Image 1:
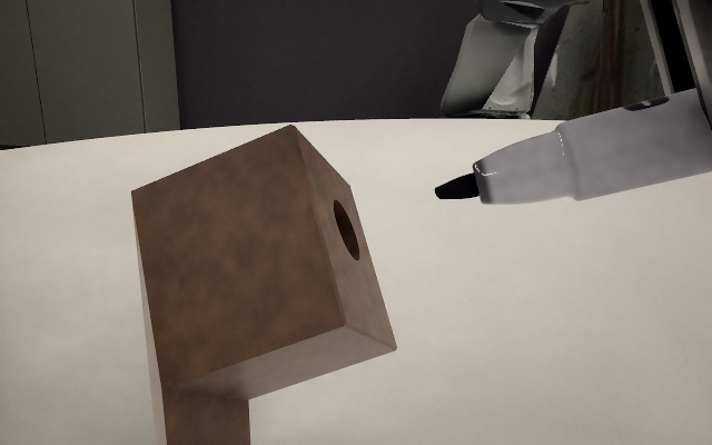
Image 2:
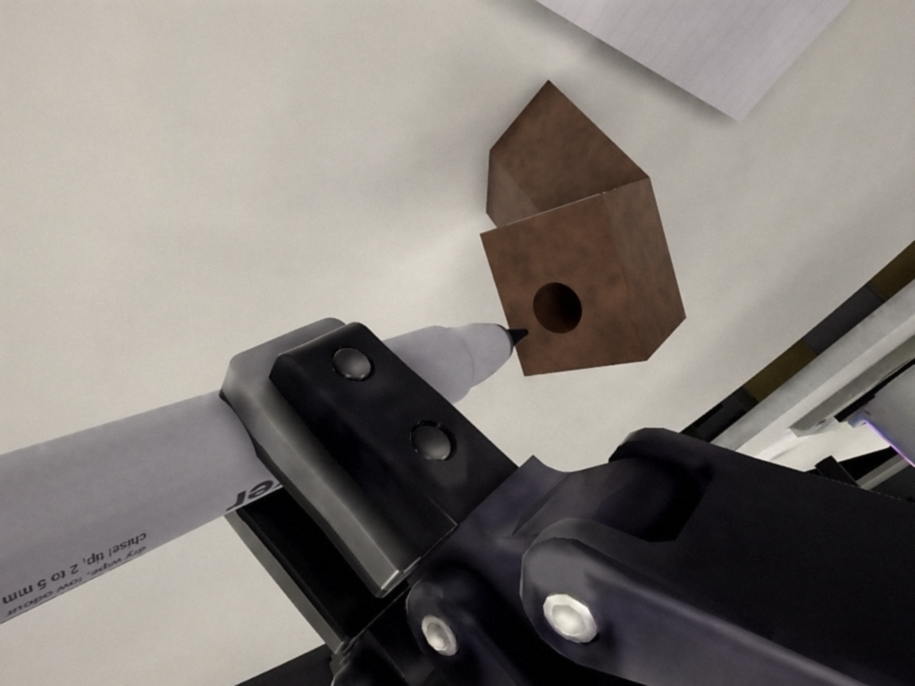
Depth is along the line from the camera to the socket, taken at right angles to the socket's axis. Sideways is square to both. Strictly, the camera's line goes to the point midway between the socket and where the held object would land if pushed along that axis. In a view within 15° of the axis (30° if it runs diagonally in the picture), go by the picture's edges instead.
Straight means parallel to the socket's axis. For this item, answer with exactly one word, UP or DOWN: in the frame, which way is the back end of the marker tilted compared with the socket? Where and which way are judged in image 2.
UP
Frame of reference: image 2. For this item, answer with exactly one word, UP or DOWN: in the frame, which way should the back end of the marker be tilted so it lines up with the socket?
DOWN
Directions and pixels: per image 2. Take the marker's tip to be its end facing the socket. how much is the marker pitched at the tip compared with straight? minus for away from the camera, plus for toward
+3°
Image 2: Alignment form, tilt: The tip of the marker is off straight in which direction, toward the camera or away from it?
The tip is off straight by 3° toward the camera.
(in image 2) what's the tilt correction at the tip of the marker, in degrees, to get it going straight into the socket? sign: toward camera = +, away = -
-3°
